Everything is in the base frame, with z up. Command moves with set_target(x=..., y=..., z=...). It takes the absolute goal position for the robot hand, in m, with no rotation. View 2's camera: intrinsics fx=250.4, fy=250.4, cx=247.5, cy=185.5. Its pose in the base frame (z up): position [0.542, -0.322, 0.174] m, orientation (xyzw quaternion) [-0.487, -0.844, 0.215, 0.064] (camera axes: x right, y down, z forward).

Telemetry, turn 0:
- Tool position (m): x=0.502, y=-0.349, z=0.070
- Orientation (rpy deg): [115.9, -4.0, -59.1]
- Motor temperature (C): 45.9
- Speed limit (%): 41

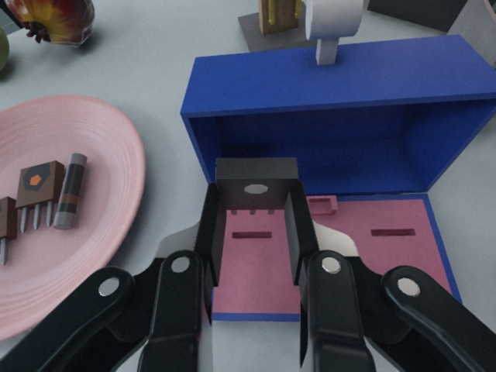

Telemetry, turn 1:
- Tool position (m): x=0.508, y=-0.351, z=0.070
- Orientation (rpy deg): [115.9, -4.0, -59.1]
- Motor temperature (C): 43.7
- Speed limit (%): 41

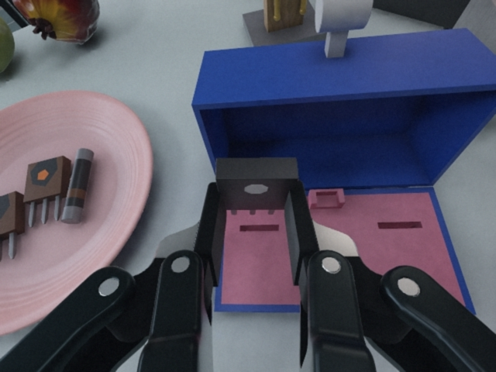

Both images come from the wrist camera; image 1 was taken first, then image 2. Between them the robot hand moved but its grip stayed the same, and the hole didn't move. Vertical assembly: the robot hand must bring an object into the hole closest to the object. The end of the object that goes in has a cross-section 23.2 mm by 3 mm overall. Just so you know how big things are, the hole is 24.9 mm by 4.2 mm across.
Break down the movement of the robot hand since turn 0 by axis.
x=0.006, y=-0.002, z=0.000

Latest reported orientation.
[115.9, -4.0, -59.1]

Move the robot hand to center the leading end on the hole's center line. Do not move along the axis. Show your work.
Now at x=0.508, y=-0.351, z=0.070
Move by x=0.001, y=0.003, z=0.000
x: 0.508 + 0.001 = 0.509
y: -0.351 + 0.003 = -0.348
z: 0.070 + 0.000 = 0.070
=> set_target(x=0.509, y=-0.348, z=0.070)
